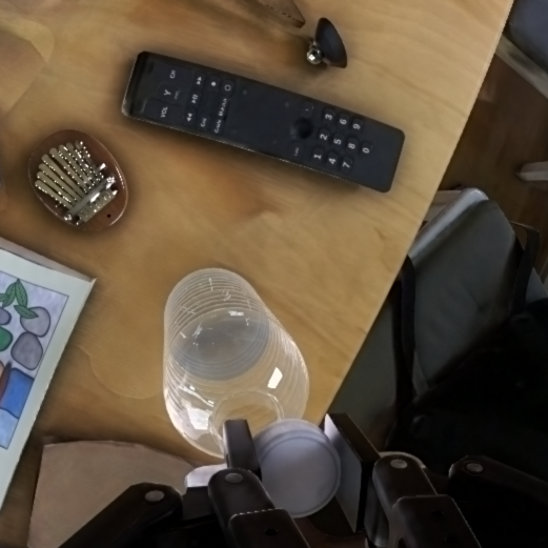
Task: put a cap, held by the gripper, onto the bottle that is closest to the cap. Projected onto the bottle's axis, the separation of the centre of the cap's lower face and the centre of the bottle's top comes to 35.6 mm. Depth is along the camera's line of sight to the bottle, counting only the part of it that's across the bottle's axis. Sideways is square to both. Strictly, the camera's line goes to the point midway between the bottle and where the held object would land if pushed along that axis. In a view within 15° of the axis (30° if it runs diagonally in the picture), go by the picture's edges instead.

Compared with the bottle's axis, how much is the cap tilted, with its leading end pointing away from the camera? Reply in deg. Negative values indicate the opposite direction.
10

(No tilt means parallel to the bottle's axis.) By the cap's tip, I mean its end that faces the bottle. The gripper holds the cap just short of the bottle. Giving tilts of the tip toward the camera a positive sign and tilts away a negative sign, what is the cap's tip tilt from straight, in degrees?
-10°

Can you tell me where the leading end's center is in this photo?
(289, 463)

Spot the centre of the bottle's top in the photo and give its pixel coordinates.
(247, 424)

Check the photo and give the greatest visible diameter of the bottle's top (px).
76 px

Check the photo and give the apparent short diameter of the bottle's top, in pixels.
68 px

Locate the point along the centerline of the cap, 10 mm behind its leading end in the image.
(295, 474)

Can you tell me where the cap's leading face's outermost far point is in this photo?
(303, 502)

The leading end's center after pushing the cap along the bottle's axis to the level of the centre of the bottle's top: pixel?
(269, 416)
